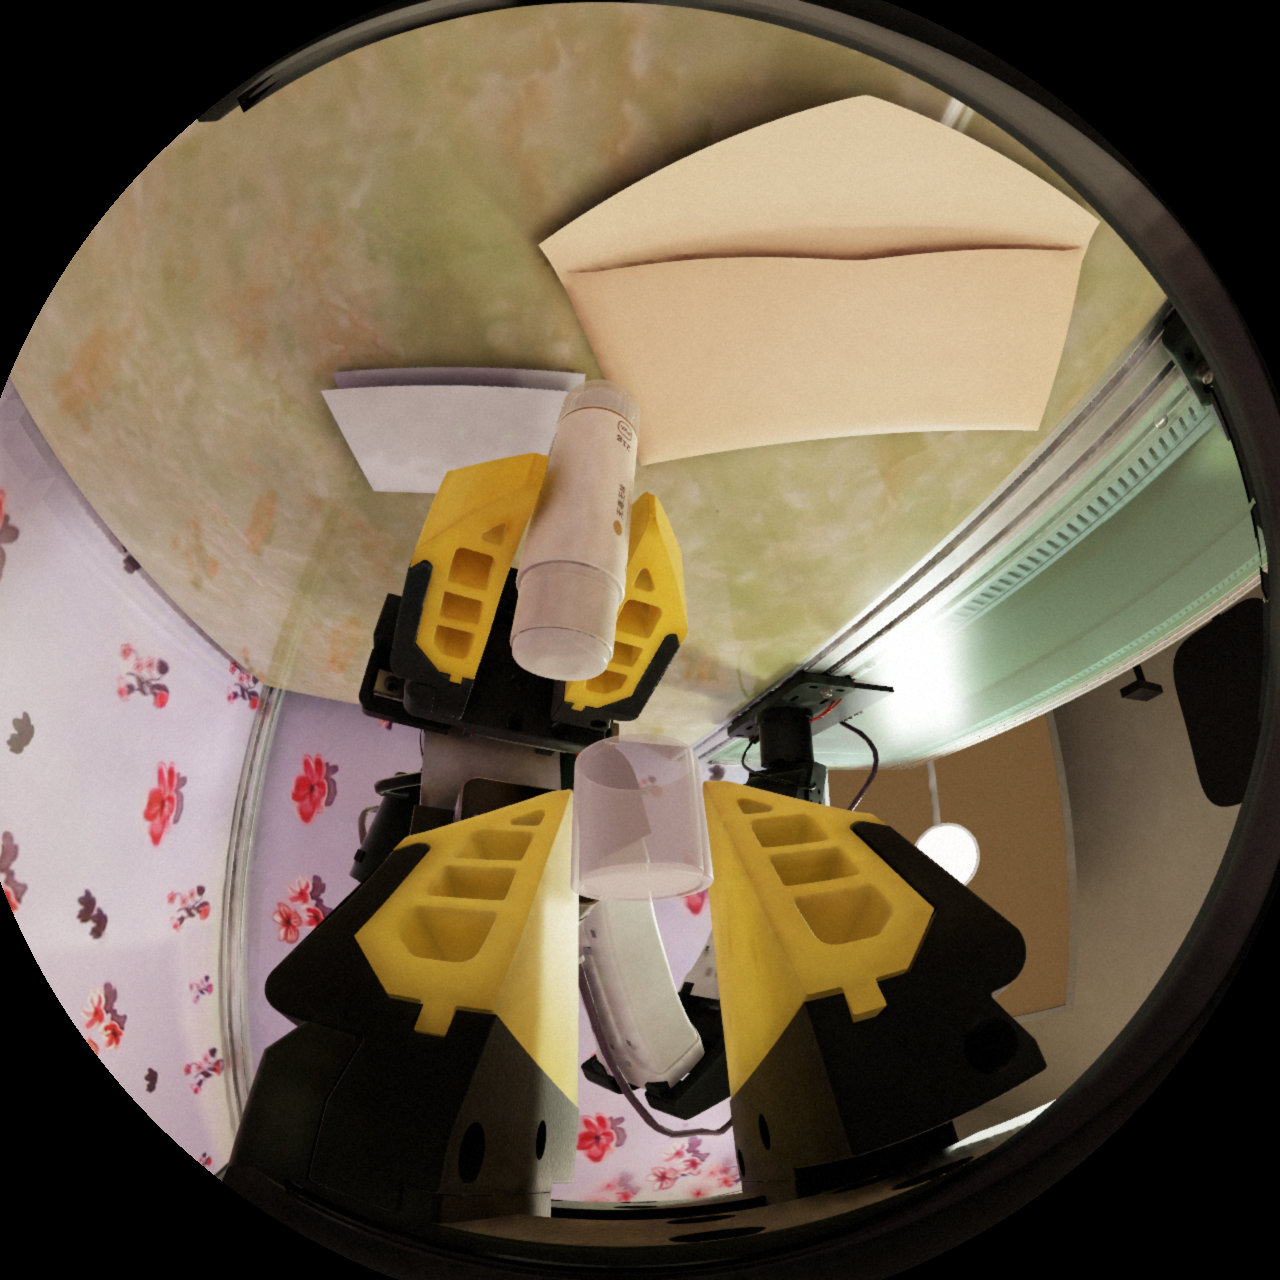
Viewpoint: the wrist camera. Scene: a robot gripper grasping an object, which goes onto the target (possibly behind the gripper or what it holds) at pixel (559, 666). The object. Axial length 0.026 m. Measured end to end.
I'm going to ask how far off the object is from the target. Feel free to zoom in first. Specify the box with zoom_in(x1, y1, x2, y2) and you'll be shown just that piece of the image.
zoom_in(410, 570, 820, 980)
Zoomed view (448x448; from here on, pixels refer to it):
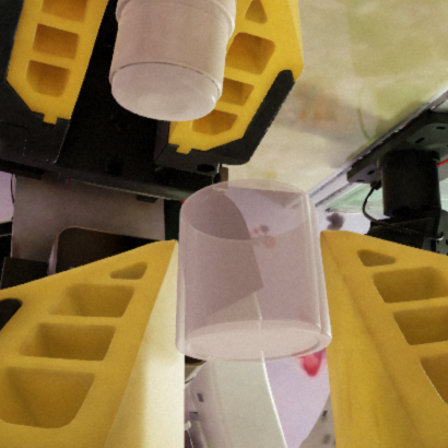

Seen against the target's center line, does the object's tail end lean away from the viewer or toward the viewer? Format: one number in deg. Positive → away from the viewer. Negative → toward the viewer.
-17

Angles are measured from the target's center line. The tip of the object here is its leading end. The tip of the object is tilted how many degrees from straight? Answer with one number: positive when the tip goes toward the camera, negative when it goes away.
-17°

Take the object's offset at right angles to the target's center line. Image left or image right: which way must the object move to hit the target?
Image left

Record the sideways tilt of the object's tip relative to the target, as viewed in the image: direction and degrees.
Left, 3°

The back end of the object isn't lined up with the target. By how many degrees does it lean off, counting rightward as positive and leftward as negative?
+3°

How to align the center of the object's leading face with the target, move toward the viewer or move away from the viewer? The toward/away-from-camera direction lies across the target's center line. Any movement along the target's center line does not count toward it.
toward

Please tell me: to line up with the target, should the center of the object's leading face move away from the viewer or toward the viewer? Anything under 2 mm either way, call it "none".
toward

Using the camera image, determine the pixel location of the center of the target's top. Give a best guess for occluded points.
(163, 105)

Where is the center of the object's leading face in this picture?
(247, 213)

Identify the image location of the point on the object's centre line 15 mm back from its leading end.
(251, 287)

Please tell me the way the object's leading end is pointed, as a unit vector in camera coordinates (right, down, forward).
[-0.04, -0.73, 0.69]

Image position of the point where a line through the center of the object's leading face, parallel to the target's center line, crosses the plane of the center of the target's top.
(251, 120)
